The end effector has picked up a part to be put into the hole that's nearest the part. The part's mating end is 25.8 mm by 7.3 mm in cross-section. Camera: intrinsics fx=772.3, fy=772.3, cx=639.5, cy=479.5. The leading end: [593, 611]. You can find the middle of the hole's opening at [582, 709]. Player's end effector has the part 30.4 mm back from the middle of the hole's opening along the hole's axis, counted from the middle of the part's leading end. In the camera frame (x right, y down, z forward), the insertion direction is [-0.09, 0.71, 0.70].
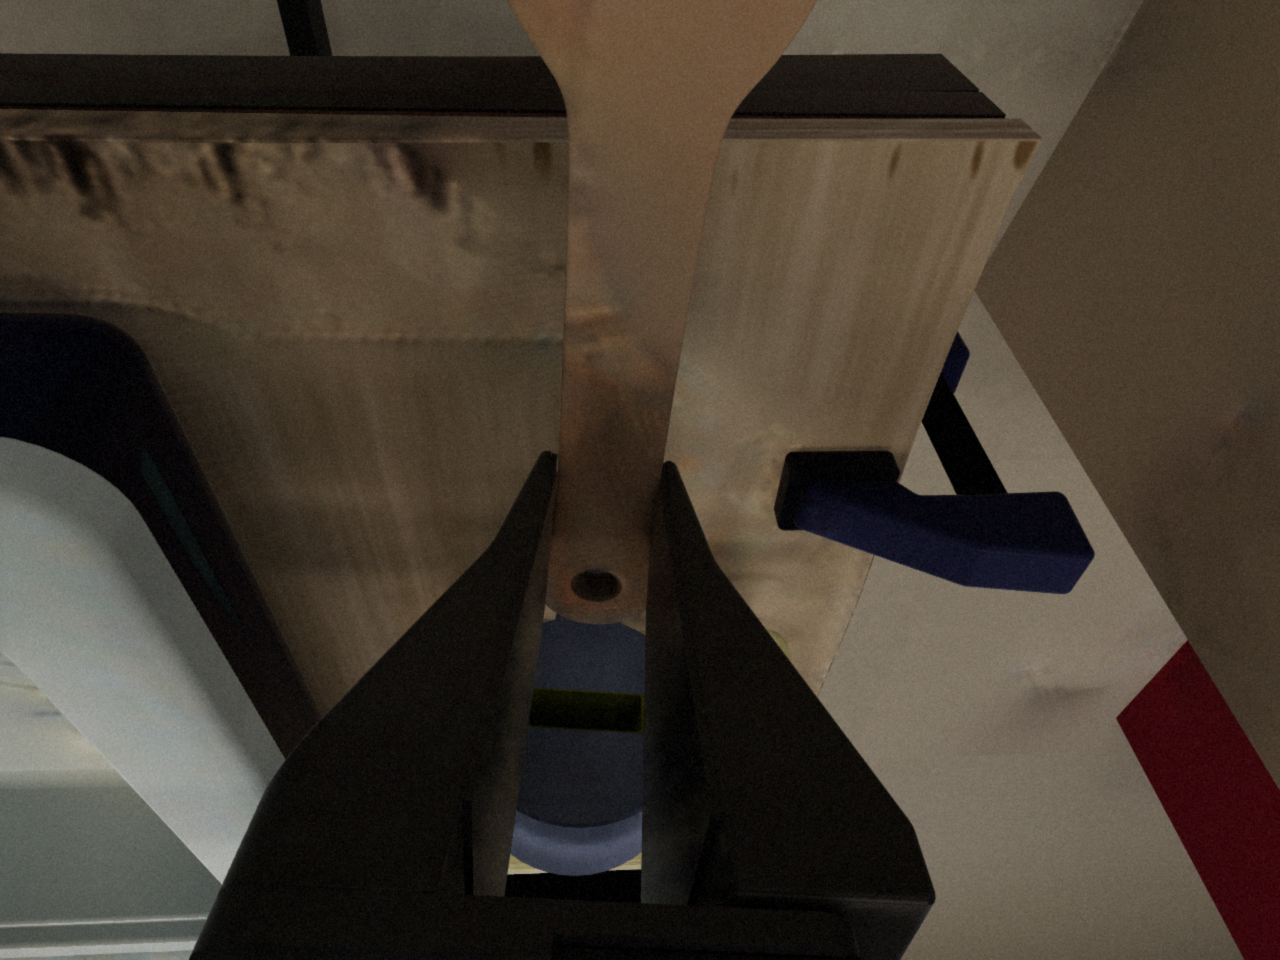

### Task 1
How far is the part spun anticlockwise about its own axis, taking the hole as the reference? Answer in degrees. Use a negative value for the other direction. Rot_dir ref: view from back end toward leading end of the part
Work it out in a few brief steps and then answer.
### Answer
Across its leading end, its midline runs from [565, 609] to [620, 613]
Matched to the hole, that would run from [565, 609] to [620, 613]
So it's rolled about 0°
=> 0

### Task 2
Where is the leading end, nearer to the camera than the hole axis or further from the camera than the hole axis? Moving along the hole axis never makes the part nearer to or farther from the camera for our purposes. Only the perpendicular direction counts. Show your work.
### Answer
Leading end at [593, 611], hole at [582, 709]
Gap along the axis ≈ 30.4 mm
Pushed straight in, it lands at [587, 686]
Its miss has a component of 23.7 px further from the camera
Scale that way ≈ 3.82 px/mm
Offset = 23.7 / 3.82 = 6.2 mm
=> Further

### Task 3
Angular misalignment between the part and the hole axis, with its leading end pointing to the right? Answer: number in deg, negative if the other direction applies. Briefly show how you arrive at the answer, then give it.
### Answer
Leading end at [593, 611]
50 mm back along its center line: [613, 431]
If it were straight, that would be at [608, 433]
The difference has a component of 4.5 px to the right
At about 5.98 px/mm, that's 4.5 / 5.98 = 0.8 mm
Its back end leans asin(0.8 / 50) = 1° that way, so its leading end points to the left
=> -1

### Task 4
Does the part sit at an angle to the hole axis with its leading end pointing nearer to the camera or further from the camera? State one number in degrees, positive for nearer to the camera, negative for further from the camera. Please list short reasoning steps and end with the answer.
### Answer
Leading end at [593, 611]
50 mm back along its center line: [613, 431]
If it were straight, that would be at [608, 433]
The difference has a component of 2.6 px further from the camera
At about 3.91 px/mm, that's 2.6 / 3.91 = 0.7 mm
Its back end leans asin(0.7 / 50) = 1° that way, so its leading end points nearer to the camera
=> 1
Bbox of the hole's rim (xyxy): [519, 688, 641, 731]
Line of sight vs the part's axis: 37 degrees
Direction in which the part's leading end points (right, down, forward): [-0.11, 0.72, 0.69]
